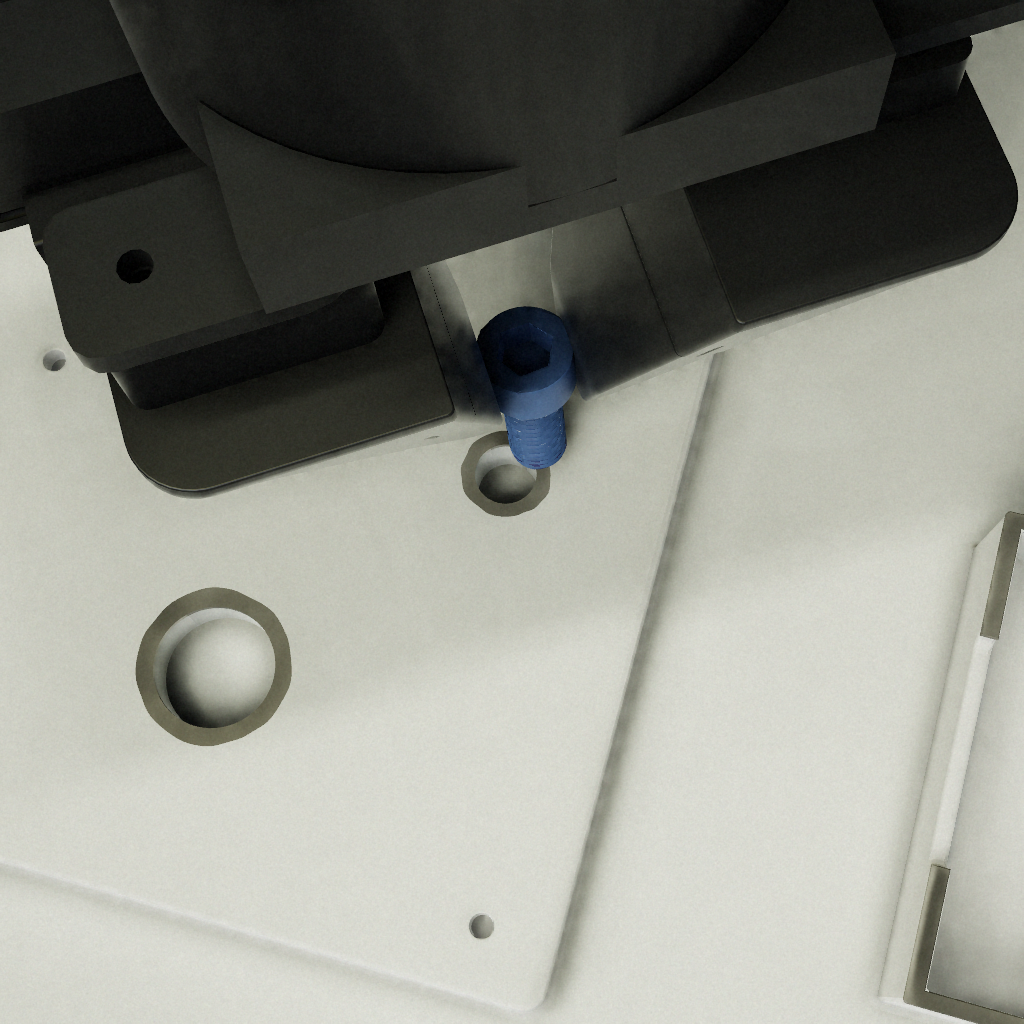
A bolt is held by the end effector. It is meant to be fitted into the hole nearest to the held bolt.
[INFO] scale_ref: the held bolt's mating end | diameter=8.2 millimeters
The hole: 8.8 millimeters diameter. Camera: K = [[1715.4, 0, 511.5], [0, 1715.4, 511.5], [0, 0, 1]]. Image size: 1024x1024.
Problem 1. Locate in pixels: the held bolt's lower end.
[538, 443]

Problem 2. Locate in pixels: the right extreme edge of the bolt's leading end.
[567, 440]

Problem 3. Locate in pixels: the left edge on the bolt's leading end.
[509, 446]

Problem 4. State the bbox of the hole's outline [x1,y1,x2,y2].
[475, 444, 536, 503]

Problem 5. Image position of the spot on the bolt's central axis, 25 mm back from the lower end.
[526, 360]

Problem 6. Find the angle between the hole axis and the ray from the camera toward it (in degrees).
16.5 degrees

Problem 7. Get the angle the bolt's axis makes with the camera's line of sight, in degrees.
25.6 degrees

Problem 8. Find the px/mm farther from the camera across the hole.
6.7

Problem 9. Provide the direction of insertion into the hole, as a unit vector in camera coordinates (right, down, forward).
[0.03, 0.26, 0.96]

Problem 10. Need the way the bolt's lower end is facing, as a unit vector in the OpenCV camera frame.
[0.07, 0.39, 0.92]

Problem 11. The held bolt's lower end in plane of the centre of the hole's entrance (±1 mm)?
yes

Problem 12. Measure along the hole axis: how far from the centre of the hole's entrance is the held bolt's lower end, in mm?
1 mm

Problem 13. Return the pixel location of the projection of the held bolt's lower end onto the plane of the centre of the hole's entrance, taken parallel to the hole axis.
[538, 445]

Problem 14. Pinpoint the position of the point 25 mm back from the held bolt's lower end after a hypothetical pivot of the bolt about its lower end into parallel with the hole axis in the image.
[534, 384]

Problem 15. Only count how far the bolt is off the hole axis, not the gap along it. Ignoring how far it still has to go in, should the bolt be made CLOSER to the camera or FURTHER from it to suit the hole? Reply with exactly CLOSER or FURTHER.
CLOSER

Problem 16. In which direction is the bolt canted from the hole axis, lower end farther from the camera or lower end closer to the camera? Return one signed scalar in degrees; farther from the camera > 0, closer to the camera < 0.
-8.1
